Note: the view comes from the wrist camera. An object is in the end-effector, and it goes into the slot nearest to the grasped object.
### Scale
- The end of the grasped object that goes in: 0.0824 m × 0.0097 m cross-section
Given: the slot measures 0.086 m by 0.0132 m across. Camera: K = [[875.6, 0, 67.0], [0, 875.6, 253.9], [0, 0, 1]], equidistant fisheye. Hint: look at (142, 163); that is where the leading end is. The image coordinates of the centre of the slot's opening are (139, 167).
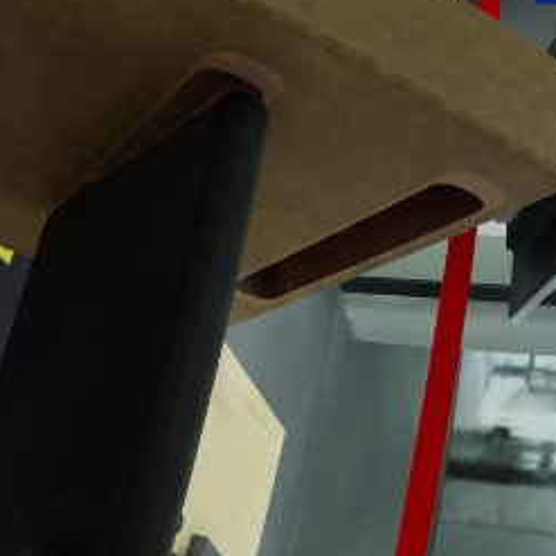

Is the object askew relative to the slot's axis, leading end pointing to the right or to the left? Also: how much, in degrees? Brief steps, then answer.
Leading end at (142, 163)
50 mm back along its center line: (76, 398)
If it were straight, that would be at (80, 400)
The difference has a component of 5.0 px to the left
At about 5.44 px/mm, that's 5.0 / 5.44 = 0.9 mm
Its rear end leans asin(0.9 / 50) = 1° that way, so its leading end points to the right
Answer: 1° right

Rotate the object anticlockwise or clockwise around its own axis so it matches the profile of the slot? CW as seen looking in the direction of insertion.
Anticlockwise

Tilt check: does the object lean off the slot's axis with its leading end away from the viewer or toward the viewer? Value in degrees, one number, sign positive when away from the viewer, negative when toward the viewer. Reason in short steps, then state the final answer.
If it were straight, the object would be seen about 63° from end-on
It's seen about 63° from end-on
Its rear end leans 63 - 63 = 0°
Answer: 0

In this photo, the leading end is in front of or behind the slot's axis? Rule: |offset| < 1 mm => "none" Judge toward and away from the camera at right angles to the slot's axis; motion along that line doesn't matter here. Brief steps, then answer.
Leading end at (142, 163), slot at (139, 167)
Gap along the axis ≈ 0.6 mm
Pushed straight in, it lands at (143, 161)
Its miss has a component of 6.6 px toward the viewer
Scale that way ≈ 2.22 px/mm
Offset = 6.6 / 2.22 = 3.0 mm
Answer: In front

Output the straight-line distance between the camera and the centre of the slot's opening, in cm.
18.1 cm
